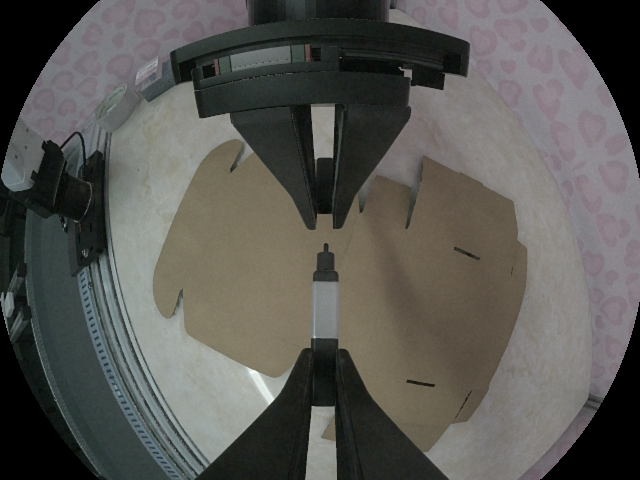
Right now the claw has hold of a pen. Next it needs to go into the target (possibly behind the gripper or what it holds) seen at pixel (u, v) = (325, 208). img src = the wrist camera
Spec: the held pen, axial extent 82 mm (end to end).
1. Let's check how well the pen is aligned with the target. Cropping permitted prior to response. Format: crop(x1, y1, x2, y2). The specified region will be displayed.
crop(220, 160, 400, 340)
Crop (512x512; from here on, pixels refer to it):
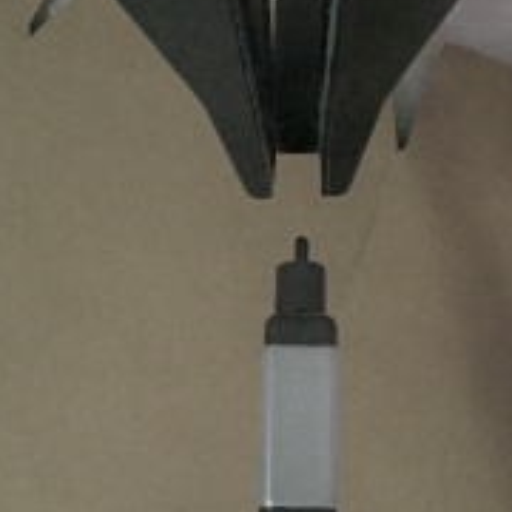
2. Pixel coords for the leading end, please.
[301, 236]
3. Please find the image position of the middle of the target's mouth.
[298, 137]
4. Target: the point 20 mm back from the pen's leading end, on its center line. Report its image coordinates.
[300, 338]
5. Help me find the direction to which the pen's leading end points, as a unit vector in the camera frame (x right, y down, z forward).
[0.02, -0.90, 0.44]
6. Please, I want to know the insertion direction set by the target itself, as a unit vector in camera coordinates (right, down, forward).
[0.02, -0.89, 0.45]
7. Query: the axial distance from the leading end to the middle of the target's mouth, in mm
27.6 mm
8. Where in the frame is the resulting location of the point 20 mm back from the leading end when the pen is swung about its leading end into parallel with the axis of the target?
[300, 338]
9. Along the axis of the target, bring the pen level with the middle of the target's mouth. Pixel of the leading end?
[302, 119]
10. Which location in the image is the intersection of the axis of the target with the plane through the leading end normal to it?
[297, 251]
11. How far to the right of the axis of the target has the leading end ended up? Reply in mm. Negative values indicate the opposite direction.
0.8
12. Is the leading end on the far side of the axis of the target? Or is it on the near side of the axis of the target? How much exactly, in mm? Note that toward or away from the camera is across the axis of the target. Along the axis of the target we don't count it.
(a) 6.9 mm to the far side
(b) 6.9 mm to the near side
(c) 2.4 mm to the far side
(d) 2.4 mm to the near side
b
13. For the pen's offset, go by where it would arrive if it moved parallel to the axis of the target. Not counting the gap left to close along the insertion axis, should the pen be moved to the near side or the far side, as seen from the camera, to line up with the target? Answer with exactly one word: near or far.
far
